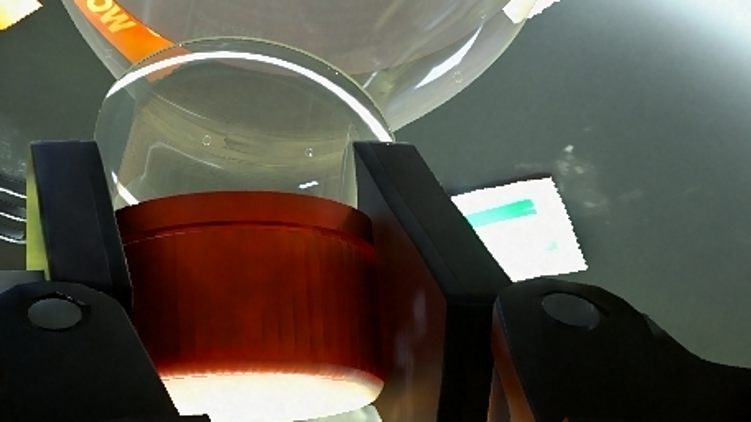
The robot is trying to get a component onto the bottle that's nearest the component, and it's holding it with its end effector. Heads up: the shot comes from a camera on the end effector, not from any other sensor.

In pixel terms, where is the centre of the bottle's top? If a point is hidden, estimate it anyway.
(241, 165)

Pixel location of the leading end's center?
(228, 235)

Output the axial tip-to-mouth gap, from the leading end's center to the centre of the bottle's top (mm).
10.4 mm

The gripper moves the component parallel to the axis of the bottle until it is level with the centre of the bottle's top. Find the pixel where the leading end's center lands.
(240, 167)

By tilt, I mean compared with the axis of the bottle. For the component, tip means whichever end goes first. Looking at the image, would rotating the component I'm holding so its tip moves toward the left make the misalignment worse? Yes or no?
Yes

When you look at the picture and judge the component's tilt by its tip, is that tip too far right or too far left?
The tip is too far left.

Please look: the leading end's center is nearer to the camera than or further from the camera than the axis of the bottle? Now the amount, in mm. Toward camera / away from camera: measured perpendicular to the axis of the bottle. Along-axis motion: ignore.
Further, 0.4 mm

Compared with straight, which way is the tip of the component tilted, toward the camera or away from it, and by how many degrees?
Toward the camera, 28°

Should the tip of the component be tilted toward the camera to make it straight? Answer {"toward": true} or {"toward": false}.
{"toward": false}

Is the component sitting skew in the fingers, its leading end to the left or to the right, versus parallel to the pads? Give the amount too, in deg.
Right, 1°
